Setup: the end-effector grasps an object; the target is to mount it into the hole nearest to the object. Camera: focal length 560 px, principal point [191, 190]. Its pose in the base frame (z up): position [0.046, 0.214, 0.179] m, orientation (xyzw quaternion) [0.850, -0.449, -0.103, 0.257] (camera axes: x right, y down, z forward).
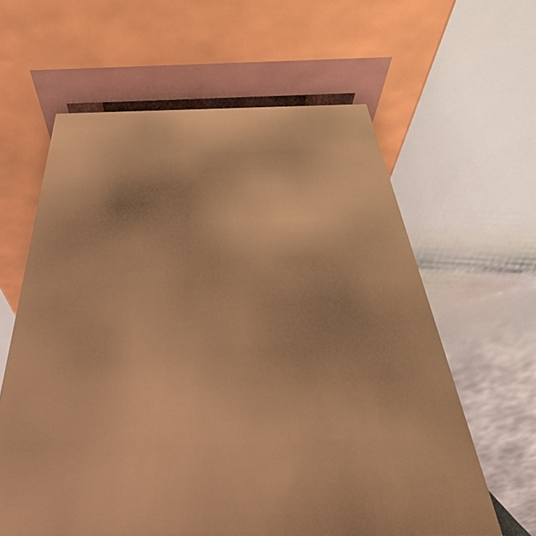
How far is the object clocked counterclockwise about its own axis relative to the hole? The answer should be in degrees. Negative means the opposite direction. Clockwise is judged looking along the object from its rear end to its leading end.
0

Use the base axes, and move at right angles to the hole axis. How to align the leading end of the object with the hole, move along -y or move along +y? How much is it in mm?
2.7 mm -y

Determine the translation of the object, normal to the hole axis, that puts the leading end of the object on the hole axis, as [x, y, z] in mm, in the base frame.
[-3.1, -2.7, -1.3]

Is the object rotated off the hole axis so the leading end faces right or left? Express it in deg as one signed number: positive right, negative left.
1

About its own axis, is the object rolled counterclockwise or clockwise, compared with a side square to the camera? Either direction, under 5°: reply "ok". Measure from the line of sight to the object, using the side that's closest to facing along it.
ok

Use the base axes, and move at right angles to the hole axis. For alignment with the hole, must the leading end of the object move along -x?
Yes

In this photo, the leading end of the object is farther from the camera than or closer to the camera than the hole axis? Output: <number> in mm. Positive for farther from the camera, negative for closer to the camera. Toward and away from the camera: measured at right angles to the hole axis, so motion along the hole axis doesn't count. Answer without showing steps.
-4.3

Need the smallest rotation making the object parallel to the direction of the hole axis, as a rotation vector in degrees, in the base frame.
[0, 1, 0]

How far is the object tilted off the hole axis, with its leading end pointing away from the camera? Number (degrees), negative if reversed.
-1

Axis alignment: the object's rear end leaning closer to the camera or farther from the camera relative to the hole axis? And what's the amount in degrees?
1° farther

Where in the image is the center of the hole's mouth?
[210, 234]

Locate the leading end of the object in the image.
[210, 246]

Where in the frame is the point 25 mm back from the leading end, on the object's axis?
[215, 358]

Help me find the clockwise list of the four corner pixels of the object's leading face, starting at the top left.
[56, 113], [366, 104], [303, 326], [119, 331]

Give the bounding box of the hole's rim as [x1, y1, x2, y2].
[66, 92, 355, 320]

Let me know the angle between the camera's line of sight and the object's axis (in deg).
56

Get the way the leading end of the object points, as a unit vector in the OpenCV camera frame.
[-0.02, -0.77, 0.63]

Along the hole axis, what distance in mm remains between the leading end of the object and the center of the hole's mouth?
6.5 mm

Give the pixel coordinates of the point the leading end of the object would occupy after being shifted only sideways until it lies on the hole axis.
[212, 257]

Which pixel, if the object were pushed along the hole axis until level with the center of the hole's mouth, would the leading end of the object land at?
[209, 222]
